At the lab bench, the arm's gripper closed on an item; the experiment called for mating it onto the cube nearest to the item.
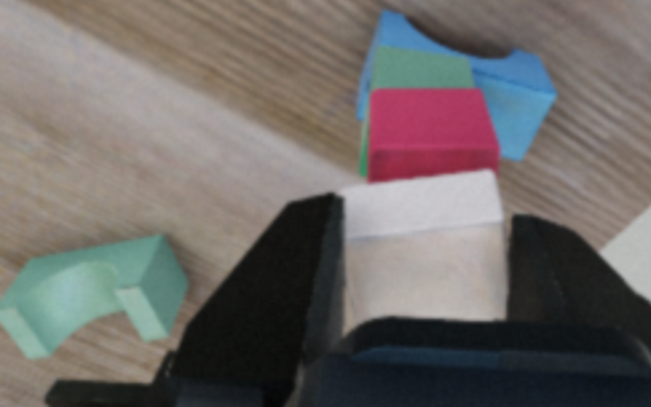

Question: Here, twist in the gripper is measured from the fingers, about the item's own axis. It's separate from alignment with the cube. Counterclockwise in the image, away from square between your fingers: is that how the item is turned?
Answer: Yes

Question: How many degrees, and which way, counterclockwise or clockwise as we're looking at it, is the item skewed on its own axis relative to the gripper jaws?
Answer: 12 degrees counterclockwise

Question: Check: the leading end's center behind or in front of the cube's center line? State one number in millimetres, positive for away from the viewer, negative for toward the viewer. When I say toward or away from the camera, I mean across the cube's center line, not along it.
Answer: -4.6

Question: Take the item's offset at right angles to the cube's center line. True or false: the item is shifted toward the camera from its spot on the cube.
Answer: True

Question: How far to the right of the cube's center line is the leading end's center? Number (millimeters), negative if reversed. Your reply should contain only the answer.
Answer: -1.8

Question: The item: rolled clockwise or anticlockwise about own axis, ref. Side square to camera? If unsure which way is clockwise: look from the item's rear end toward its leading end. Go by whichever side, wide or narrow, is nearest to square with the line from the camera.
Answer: Anticlockwise

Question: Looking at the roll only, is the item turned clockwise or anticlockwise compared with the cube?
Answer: Anticlockwise

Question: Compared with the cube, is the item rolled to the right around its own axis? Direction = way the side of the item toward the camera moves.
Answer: No

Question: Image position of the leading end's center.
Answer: (425, 231)

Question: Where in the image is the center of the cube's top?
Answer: (431, 202)

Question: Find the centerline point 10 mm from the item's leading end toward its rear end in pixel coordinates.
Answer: (427, 268)

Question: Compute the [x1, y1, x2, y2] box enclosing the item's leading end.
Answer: [338, 166, 504, 288]

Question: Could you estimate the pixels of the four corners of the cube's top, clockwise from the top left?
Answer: (367, 146), (502, 148), (489, 252), (367, 251)

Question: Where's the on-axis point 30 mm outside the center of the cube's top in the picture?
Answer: (440, 305)

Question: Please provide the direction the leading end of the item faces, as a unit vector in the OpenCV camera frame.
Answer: [0.00, -0.49, 0.87]

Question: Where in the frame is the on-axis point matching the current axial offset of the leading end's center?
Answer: (435, 247)

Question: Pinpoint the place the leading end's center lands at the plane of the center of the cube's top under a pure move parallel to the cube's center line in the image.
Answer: (422, 186)

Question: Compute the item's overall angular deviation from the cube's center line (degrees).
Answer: 2
